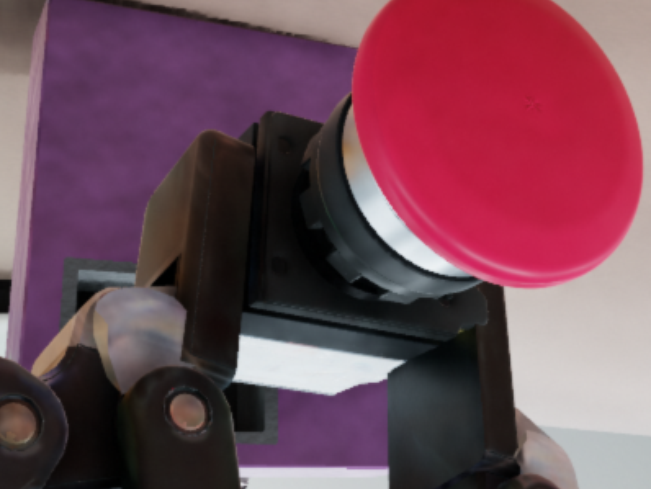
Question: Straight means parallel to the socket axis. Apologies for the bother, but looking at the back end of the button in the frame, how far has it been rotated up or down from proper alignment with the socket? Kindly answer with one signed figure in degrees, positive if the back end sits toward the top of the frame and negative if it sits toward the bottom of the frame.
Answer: +4°

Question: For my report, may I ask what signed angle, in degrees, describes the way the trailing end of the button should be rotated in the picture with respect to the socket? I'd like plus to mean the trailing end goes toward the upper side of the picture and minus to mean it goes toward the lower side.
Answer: -4°

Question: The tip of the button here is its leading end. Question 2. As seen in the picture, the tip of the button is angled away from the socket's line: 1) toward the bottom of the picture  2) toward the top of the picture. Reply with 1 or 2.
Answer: 1

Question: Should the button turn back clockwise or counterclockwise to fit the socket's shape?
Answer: counterclockwise

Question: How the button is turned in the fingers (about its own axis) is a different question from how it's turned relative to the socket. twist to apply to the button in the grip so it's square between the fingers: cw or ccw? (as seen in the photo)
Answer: cw

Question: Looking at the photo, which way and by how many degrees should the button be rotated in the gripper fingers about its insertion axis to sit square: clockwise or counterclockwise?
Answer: clockwise, 8°

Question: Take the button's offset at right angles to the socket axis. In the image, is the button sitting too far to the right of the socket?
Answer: Yes

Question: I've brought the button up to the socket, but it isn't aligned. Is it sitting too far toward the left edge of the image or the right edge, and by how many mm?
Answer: The right edge, 4.8 mm

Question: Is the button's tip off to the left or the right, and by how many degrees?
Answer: The left, 4°

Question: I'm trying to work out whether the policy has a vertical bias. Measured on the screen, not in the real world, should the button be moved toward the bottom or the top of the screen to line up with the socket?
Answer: Bottom
